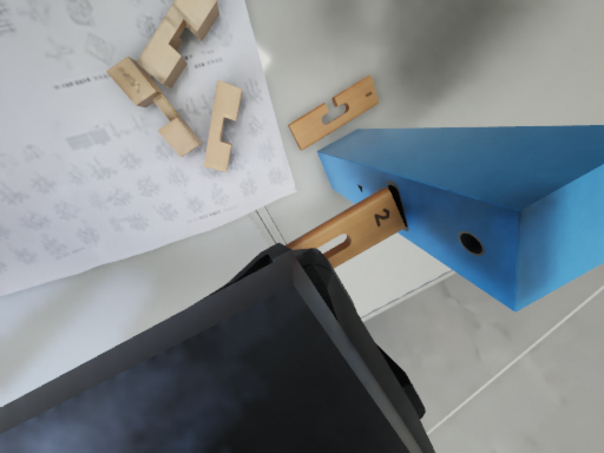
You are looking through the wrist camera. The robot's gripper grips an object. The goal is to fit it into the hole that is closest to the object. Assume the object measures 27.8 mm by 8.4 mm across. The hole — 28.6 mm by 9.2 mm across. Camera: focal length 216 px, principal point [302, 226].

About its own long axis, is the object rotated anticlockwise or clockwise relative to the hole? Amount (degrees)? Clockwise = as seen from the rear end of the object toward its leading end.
Anticlockwise, 8°

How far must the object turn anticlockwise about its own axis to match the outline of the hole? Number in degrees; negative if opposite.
-8

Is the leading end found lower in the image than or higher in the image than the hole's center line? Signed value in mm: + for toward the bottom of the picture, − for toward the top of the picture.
-0.3

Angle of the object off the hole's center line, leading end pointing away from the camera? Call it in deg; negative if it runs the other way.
-5

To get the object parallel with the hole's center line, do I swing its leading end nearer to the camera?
No

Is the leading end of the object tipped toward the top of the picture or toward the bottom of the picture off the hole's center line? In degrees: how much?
Up, 1°

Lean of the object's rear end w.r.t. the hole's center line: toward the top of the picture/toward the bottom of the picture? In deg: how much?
Down, 1°

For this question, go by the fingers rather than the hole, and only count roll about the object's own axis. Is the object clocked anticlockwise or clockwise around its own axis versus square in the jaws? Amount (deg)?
Anticlockwise, 1°

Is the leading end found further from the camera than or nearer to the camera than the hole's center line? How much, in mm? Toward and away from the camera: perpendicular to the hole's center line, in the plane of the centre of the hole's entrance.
Nearer, 0.3 mm
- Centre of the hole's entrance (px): [397, 206]
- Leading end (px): [394, 208]
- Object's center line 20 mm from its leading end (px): [363, 225]
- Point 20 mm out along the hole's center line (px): [367, 223]
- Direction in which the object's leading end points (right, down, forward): [0.86, -0.51, -0.07]
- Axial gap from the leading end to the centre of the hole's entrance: 2.2 mm
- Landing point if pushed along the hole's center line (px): [397, 206]
